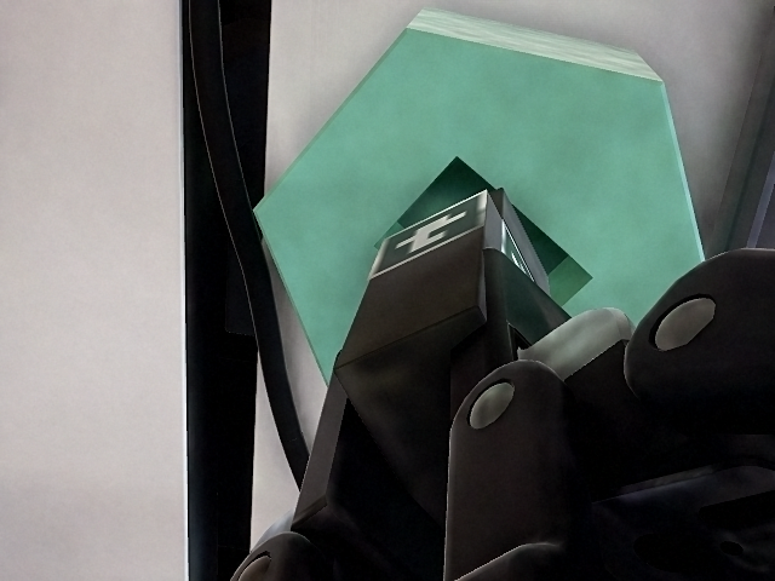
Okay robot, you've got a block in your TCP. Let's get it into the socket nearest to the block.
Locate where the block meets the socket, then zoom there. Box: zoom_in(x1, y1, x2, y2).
zoom_in(310, 30, 700, 420)
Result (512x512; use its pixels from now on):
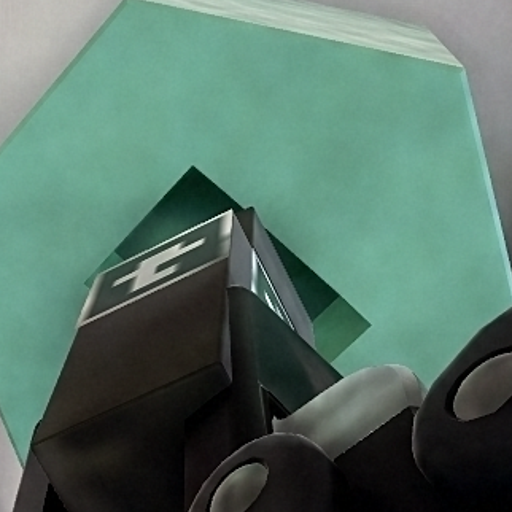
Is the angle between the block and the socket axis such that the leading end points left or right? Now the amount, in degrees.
0 deg
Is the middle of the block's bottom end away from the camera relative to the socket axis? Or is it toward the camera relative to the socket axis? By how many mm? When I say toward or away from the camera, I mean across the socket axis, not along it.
toward, 2.6 mm
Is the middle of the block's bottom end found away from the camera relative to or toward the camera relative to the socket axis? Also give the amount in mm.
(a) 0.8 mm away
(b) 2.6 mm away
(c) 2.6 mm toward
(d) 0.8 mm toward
c
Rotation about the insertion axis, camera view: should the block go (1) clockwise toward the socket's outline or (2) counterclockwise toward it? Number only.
2
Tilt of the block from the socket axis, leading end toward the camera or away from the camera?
away
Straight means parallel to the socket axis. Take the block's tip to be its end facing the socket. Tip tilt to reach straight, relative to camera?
2° toward the camera.
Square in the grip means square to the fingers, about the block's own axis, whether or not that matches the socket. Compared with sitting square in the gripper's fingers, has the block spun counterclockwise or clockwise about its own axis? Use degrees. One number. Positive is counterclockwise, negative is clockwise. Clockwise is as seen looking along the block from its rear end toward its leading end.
-14
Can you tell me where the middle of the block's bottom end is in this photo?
(221, 294)
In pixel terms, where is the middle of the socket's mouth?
(226, 304)
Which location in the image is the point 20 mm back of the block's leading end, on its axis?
(216, 346)
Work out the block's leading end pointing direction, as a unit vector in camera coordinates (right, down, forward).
[0.13, -0.37, 0.92]
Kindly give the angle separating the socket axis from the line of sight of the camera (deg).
21 deg
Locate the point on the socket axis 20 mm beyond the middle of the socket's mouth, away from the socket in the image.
(222, 359)
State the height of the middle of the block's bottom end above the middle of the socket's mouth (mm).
2.9 mm
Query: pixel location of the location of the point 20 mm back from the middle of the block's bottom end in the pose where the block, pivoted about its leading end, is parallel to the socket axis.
(217, 350)
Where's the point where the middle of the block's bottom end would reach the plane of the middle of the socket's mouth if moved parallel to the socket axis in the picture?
(222, 287)
